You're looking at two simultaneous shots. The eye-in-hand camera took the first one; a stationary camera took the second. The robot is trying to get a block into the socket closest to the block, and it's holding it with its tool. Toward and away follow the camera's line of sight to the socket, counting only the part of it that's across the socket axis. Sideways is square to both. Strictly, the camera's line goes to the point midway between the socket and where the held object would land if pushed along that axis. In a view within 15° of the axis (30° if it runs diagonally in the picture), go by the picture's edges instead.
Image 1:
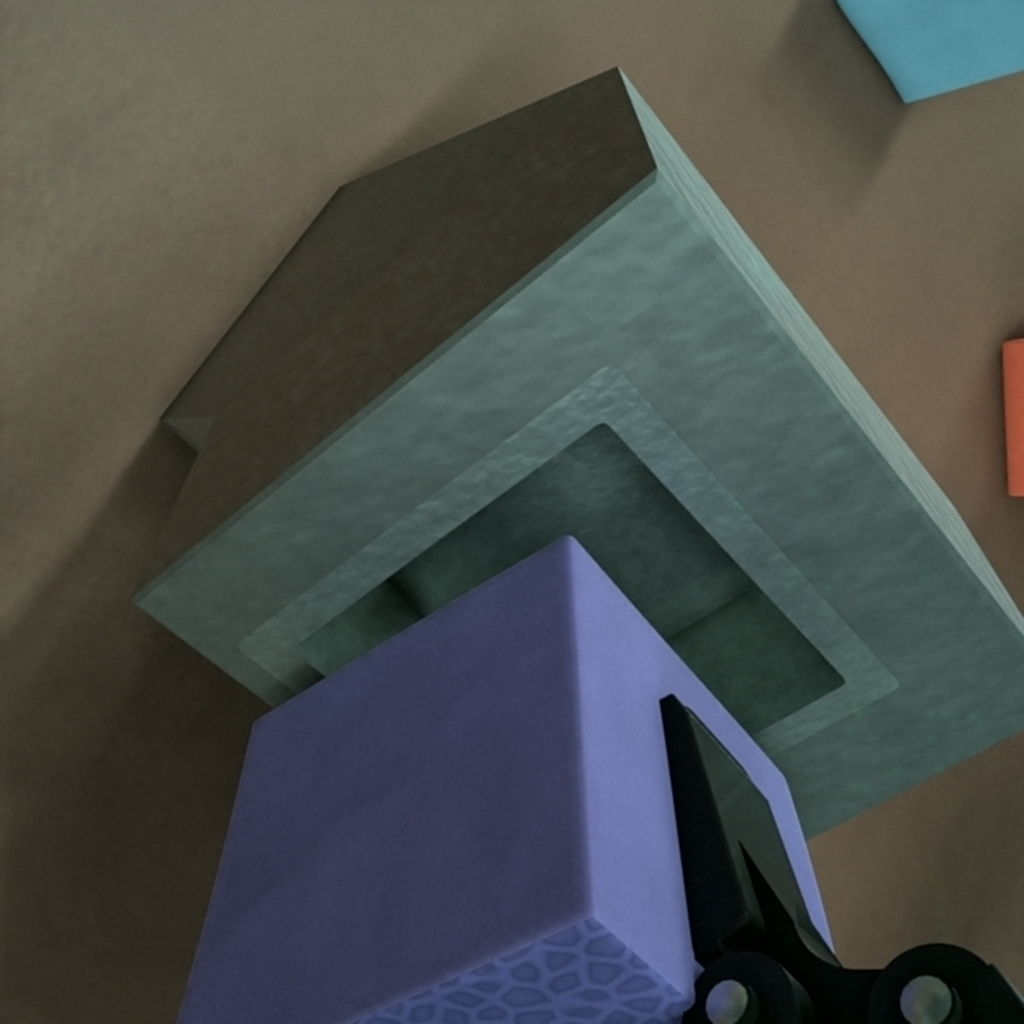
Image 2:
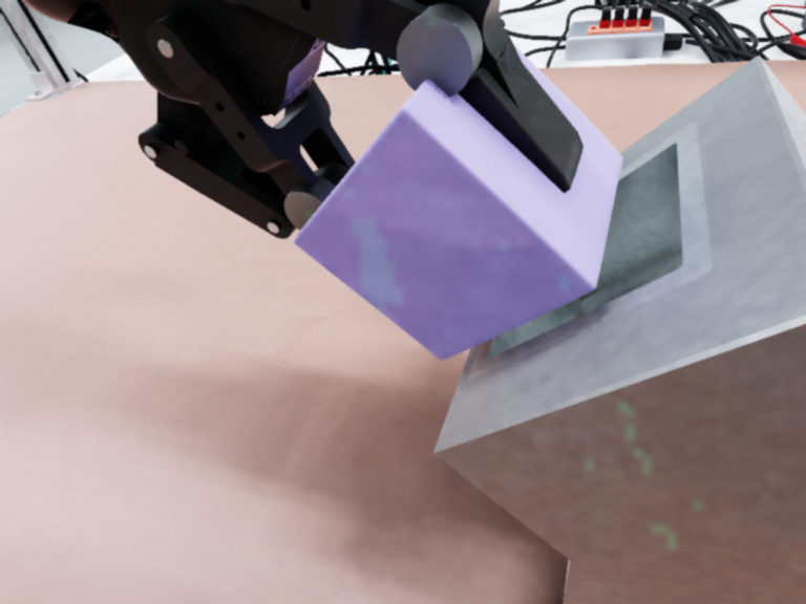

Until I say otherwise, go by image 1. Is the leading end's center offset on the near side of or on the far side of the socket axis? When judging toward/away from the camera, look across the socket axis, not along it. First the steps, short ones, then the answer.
Image 1: leading end at (524, 749), socket at (572, 665)
Image 2: leading end at (530, 263), socket at (581, 252)
Let g be the gap along the axis, d the offset away from image 1's camera, and s the offset to the right in image 1
s ≈ -8.0 mm
In image 1 it looks 12.6 mm out along the axis: 0.66 g + 0.75 d + 0.03 s = 12.6
In image 2 it looks 7.8 mm out along the axis: 0.92 g - 0.17 d - 0.36 s = 7.8
Solving: g = 7.3 mm, d = 10.7 mm
So: Far side
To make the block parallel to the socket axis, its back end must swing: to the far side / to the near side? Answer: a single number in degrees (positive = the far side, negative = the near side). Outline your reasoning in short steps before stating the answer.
If it were straight, the block would be seen about 46° from end-on
It's seen about 47° from end-on
Its back end leans 47 - 46 = 1° to the far side, so its leading end points to the near side
So: -1
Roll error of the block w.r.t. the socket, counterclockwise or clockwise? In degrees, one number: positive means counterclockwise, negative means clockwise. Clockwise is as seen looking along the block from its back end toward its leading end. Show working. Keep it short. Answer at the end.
Across its leading end, its midline runs from (379, 824) to (687, 664)
Matched to the socket, that would run from (388, 831) to (680, 655)
So it's rolled about 4° clockwise
So: -4
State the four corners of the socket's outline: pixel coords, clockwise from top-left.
(289, 649), (604, 418), (847, 682), (547, 851)
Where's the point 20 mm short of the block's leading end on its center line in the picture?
(525, 853)
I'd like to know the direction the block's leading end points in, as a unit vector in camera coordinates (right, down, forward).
[0.00, -0.56, 0.83]
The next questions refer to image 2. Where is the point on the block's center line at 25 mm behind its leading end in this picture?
(473, 210)
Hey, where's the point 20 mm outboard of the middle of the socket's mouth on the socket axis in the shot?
(536, 207)
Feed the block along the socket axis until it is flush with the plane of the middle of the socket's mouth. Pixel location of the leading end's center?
(546, 278)
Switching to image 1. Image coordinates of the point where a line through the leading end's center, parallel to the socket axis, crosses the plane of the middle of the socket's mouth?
(524, 716)
